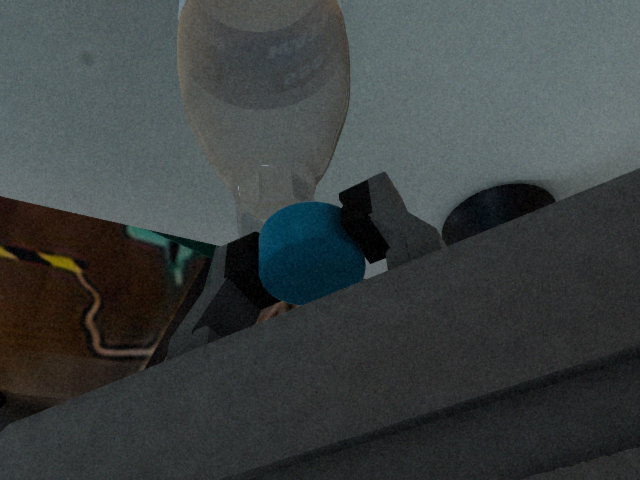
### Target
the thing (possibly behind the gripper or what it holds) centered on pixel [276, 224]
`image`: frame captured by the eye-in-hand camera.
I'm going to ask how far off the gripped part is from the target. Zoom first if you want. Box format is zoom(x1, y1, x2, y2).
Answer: zoom(220, 110, 490, 380)
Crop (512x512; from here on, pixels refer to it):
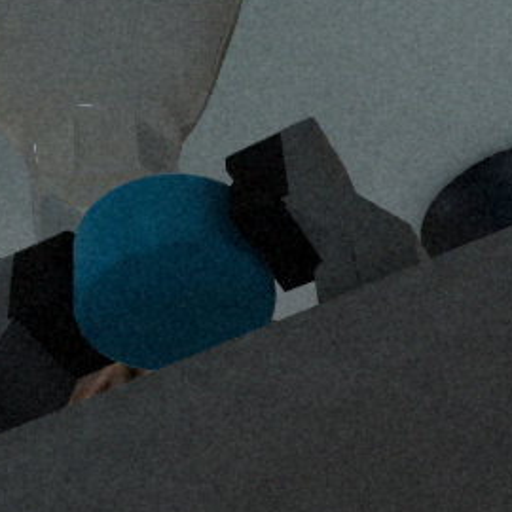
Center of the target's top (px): (107, 217)
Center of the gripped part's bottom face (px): (170, 241)
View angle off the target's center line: 48.9°
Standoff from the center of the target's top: 5.0 mm
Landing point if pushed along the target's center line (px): (167, 217)
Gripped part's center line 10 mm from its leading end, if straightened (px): (176, 290)
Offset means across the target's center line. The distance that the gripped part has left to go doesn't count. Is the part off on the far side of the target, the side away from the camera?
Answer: Yes
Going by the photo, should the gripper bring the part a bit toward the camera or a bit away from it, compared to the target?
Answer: A bit toward the camera, 1.6 mm.
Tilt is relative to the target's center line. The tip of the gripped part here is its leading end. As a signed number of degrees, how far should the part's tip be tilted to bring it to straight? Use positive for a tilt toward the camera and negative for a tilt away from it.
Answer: +4.4°
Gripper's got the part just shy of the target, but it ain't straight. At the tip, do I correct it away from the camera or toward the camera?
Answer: Toward
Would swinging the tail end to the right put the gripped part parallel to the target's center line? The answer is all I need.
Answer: Yes
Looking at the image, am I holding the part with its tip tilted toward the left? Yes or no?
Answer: No
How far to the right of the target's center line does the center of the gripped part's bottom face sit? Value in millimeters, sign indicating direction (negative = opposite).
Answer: 9.6
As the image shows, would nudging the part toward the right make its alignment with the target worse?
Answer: Yes
